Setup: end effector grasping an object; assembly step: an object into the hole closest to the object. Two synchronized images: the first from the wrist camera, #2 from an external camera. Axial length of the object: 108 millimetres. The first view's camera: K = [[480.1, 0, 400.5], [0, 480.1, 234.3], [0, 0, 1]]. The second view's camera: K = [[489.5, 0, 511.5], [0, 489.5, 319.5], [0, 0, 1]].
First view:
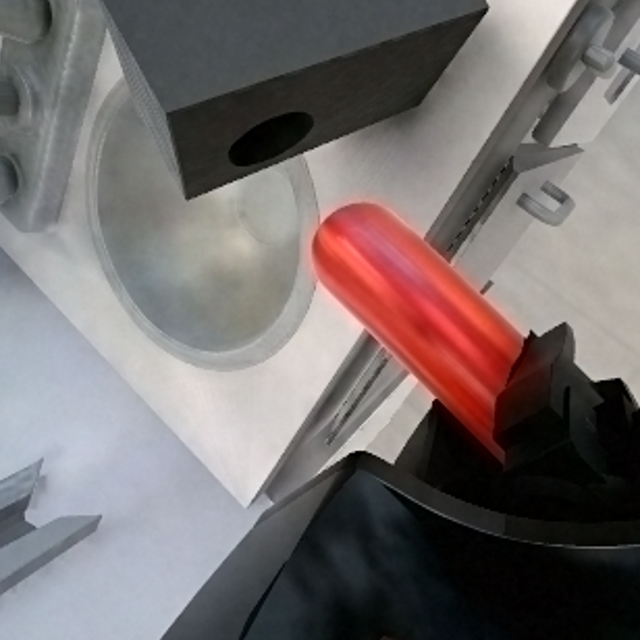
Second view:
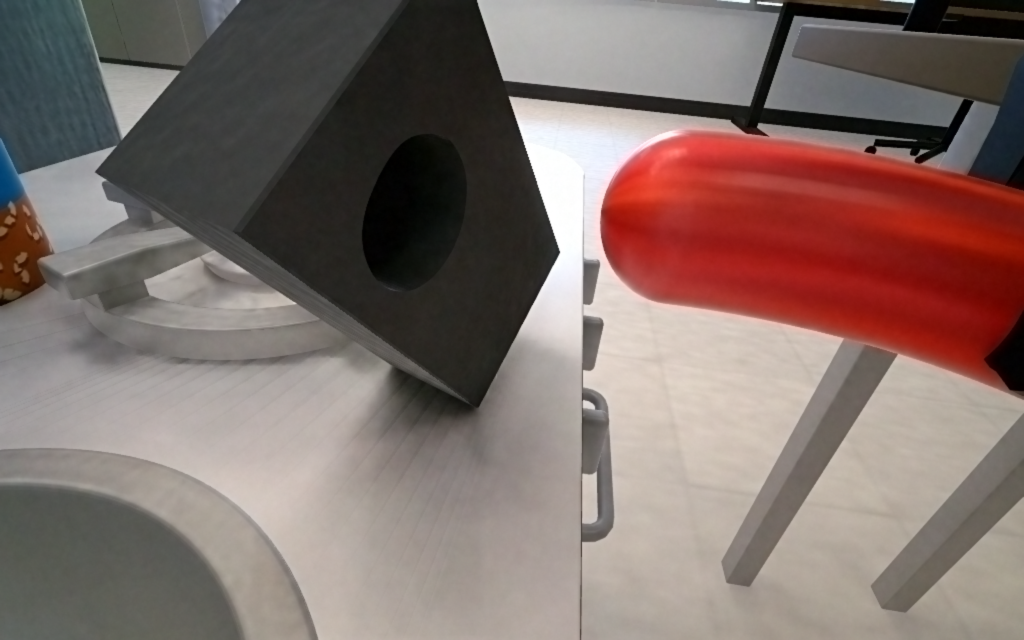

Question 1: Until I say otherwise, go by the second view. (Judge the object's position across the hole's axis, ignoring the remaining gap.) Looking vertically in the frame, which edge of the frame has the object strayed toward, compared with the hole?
The top edge
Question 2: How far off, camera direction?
5.0 mm too far from the camera.
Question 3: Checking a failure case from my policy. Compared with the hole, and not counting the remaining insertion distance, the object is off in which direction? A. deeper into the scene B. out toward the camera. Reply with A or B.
A
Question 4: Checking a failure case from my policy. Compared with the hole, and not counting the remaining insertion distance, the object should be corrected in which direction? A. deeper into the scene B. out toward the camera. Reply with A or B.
B
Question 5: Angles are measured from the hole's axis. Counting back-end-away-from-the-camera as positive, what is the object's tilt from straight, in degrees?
15 degrees
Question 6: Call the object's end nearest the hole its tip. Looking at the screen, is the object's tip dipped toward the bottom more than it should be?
No
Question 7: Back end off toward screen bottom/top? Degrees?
Toward screen bottom, 3°
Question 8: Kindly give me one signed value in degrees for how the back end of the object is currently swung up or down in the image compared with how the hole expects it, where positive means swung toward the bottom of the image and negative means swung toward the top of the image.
+3°
